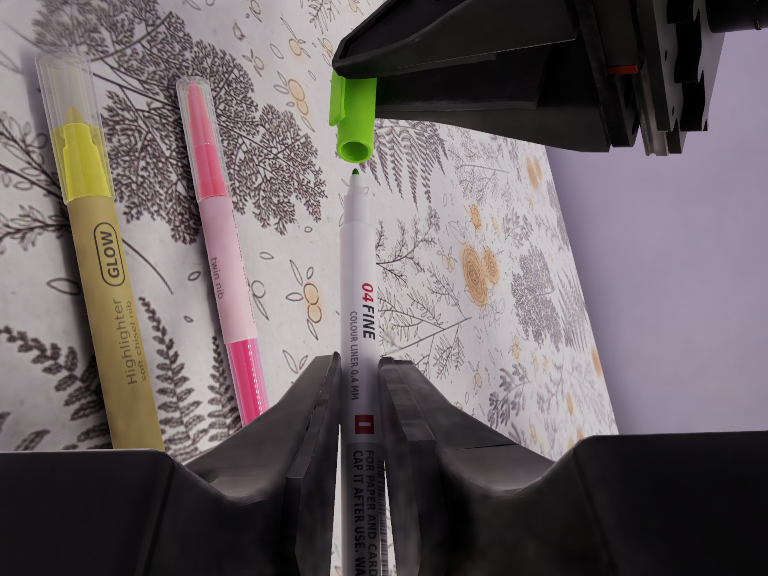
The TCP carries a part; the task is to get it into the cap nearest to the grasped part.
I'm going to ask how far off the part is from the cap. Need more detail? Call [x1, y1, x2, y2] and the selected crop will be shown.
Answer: [290, 120, 410, 240]
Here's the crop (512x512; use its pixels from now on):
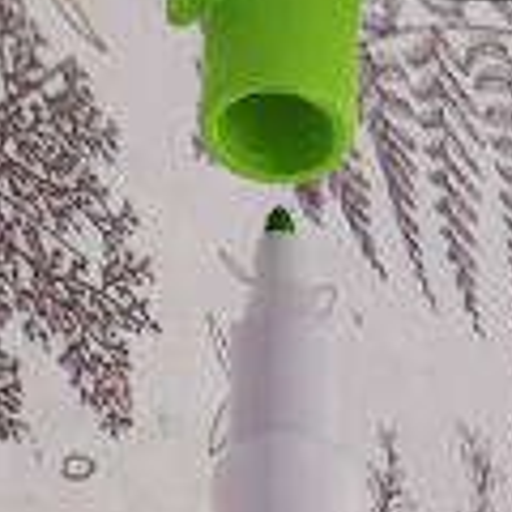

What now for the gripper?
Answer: Swing the part's rear end 4 degrees left, pivoting on its leading end. Move the part 4.3 mm toward the camera. Then push it straight in.
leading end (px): (279, 207)
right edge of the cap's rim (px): (334, 138)
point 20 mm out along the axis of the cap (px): (260, 359)
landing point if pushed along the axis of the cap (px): (281, 173)
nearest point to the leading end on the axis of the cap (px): (273, 167)
